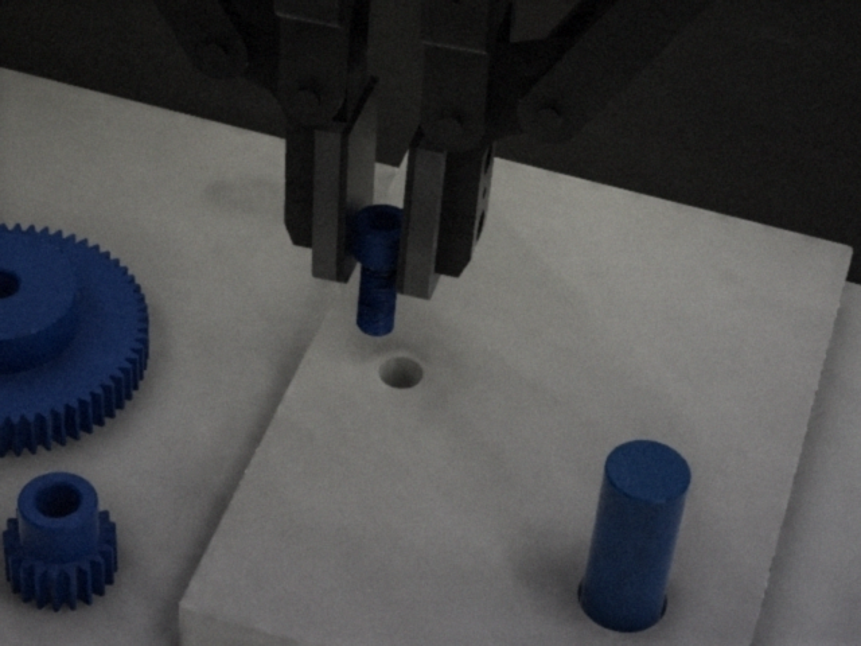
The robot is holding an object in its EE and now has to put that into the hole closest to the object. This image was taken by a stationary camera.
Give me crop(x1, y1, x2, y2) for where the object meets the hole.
crop(250, 200, 520, 470)
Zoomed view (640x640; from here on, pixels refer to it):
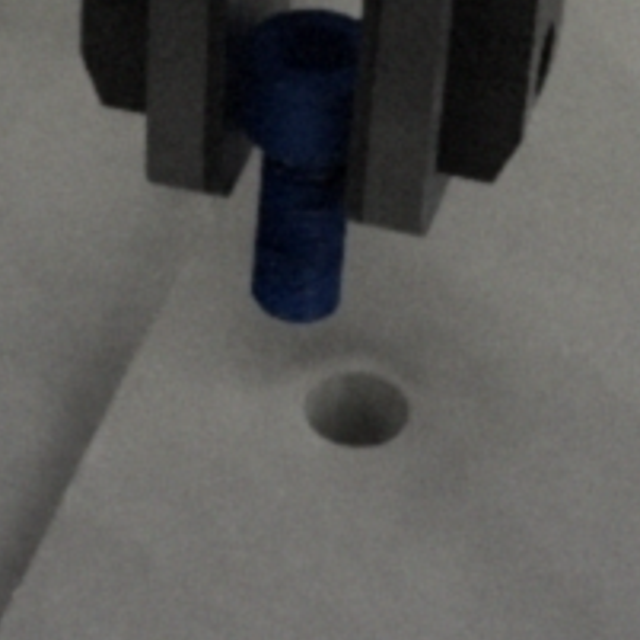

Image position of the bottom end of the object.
x=295, y=296

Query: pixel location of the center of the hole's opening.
x=356, y=407

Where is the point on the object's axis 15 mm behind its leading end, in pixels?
x=307, y=158

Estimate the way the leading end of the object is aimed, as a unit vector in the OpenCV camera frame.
[-0.09, 0.78, 0.63]

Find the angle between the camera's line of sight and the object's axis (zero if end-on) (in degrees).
51.1

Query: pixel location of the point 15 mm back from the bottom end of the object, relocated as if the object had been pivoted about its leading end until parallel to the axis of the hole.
x=304, y=167

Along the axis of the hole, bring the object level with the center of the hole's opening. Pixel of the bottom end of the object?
x=288, y=378

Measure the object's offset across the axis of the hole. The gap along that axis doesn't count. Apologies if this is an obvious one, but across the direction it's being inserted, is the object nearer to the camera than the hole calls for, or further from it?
further

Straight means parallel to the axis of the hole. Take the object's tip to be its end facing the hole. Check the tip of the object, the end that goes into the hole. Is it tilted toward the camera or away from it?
Toward the camera

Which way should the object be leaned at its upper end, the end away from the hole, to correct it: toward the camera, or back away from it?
Toward the camera

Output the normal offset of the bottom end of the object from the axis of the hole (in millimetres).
6.8
